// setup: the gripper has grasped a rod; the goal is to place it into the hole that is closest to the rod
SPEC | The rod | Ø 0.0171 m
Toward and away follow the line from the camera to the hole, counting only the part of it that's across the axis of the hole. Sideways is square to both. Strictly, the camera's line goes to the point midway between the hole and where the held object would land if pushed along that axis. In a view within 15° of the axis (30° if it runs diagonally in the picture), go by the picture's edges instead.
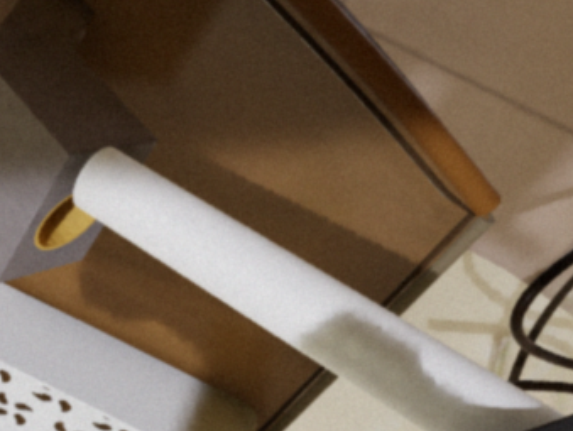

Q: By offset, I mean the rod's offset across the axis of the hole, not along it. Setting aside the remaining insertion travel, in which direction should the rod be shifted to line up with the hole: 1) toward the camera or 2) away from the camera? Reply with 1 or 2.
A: 2

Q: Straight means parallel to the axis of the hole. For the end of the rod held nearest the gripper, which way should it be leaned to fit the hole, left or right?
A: left

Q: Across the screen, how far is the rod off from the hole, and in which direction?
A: 11.6 mm to the right

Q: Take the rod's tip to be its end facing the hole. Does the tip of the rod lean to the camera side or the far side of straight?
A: It leans to the far side, by 3°.

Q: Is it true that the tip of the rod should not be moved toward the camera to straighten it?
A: No
